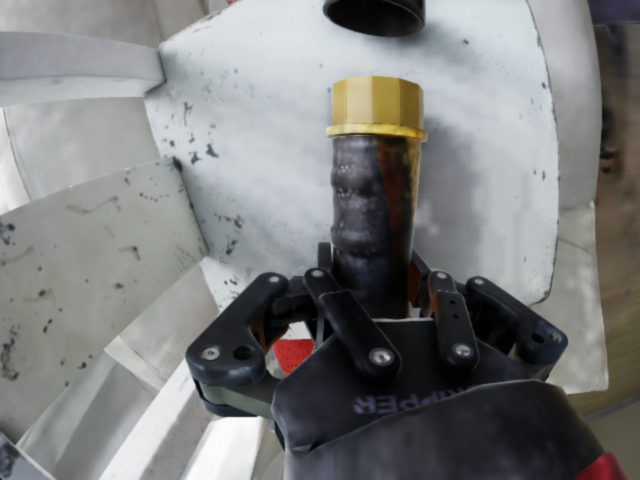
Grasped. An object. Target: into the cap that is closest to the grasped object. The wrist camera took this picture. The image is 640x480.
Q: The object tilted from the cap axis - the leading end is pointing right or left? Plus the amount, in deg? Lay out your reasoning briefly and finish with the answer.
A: Leading end at [377, 88]
50 mm back along its center line: [375, 185]
If it were straight, that would be at [360, 183]
The difference has a component of 15.0 px right
At about 1.94 px/mm, that's 15.0 / 1.94 = 7.7 mm
Its back end leans asin(7.7 / 50) = 9° that way, so its leading end points left
So: 9° left
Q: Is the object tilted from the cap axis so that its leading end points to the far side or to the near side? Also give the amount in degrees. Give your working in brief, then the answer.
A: If it were straight, the object would be seen about 79° from end-on
It's seen about 75° from end-on
Its back end leans 79 - 75 = 4° to the near side, so its leading end points to the far side
So: 4° to the far side
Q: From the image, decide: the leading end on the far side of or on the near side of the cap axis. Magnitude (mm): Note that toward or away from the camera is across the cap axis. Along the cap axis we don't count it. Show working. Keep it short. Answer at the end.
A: Leading end at [377, 88], cap at [373, 19]
Gap along the axis ≈ 38.2 mm
Pushed straight in, it lands at [387, 22]
Its miss has a component of 1.3 px to the far side
Scale that way ≈ 0.73 px/mm
Offset = 1.3 / 0.73 = 1.8 mm
So: 1.8 mm to the far side
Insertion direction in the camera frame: [0.15, -0.92, -0.37]
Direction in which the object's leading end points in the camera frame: [0.01, -0.96, -0.28]
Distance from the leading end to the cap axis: 7.7 mm
